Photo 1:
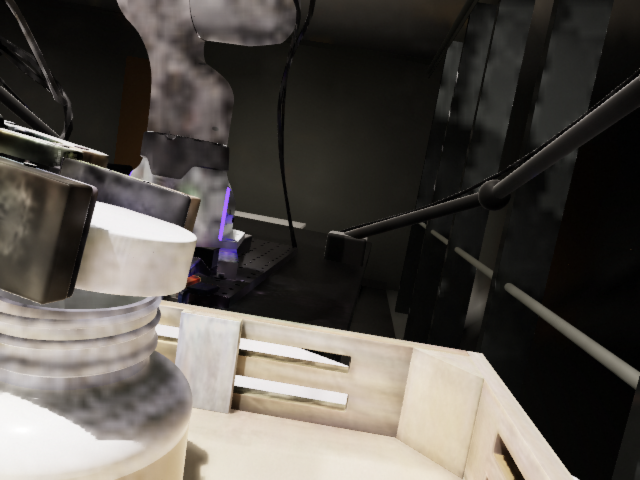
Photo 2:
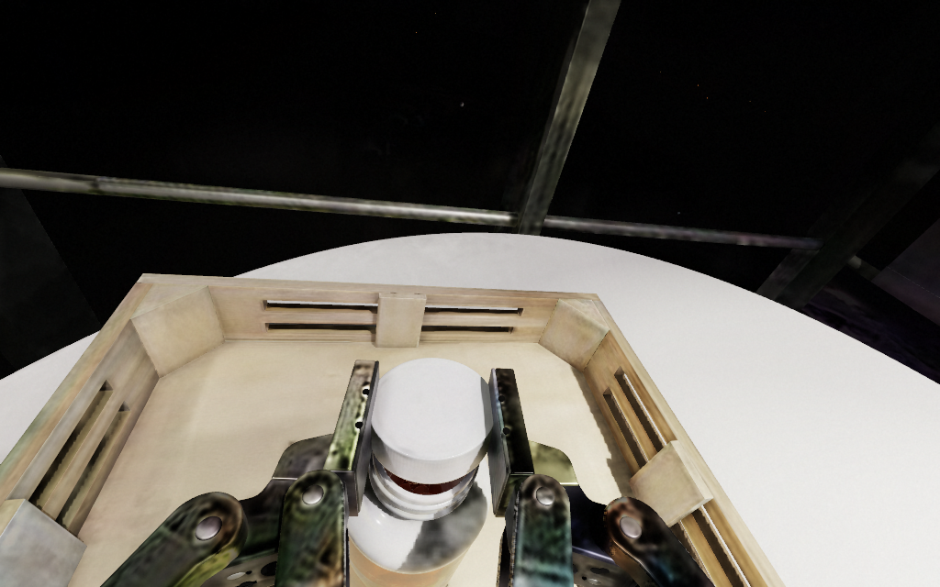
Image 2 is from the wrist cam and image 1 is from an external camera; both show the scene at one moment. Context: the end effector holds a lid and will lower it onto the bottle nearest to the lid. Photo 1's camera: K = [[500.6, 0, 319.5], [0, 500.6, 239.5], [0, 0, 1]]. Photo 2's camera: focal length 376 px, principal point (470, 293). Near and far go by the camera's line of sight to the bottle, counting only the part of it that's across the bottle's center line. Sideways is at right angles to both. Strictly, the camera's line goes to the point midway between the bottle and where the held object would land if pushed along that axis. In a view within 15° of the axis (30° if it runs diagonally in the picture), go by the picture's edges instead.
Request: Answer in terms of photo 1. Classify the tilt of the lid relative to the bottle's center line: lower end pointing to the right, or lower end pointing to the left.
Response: left

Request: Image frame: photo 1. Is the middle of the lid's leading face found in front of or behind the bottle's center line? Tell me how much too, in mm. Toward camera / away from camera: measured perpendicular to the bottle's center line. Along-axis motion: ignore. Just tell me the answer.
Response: 2.3 mm in front

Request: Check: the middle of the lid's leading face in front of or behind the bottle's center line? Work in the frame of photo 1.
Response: in front

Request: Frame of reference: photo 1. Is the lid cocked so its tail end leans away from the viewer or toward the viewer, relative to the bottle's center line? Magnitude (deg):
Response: 0.1 degrees away
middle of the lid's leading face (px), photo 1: (94, 265)
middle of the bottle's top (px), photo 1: (78, 287)
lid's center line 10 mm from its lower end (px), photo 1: (105, 222)
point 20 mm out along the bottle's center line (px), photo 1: (86, 198)
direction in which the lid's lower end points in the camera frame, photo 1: [-0.28, 0.96, 0.08]
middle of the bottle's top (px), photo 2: (427, 444)
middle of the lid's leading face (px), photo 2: (431, 425)
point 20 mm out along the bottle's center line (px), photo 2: (436, 410)
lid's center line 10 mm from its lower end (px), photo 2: (433, 404)
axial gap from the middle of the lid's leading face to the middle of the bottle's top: 5.6 mm
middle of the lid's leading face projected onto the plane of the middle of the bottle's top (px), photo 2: (429, 434)
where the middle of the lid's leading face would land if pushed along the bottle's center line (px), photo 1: (92, 290)
